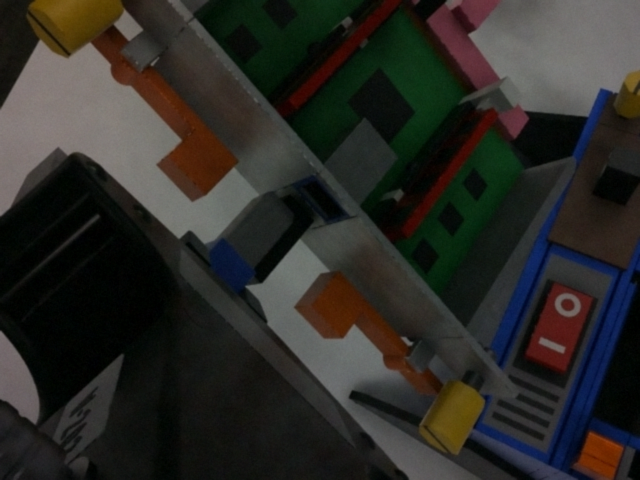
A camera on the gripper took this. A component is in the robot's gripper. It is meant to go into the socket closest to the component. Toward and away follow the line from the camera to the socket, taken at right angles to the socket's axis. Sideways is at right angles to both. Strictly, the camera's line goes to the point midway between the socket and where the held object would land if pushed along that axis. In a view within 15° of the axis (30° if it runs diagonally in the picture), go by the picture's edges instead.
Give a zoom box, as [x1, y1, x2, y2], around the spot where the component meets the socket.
[180, 80, 370, 270]
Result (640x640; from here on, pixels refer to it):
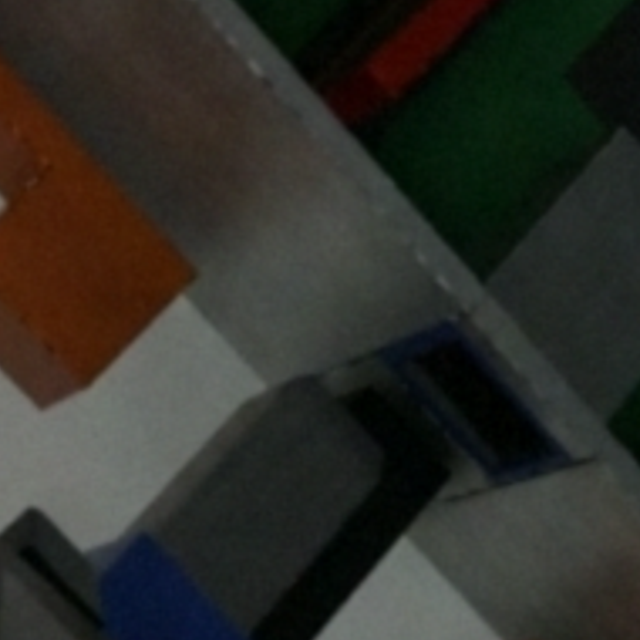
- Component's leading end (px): [330, 419]
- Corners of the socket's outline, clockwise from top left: [399, 365], [455, 341], [551, 451], [491, 469]
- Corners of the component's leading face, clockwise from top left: [268, 383], [311, 364], [392, 456], [348, 471]
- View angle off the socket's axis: 61°
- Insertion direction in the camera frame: [0.57, -0.69, 0.45]
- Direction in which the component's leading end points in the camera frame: [0.55, -0.68, 0.48]
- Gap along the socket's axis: 8.6 mm
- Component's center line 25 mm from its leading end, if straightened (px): [152, 616]
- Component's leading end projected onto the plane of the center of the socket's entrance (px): [387, 356]
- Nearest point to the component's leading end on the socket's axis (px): [418, 472]
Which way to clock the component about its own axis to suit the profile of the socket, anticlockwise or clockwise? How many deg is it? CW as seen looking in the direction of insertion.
Anticlockwise, 1°
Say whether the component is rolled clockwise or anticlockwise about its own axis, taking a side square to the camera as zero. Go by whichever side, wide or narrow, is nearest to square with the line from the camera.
Clockwise
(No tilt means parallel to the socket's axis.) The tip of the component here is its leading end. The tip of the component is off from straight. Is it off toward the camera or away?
away
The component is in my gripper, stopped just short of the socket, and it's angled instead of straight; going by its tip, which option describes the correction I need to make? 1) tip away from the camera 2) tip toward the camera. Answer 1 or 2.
2
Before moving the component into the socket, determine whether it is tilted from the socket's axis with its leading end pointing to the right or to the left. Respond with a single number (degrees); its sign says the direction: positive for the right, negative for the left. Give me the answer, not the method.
0
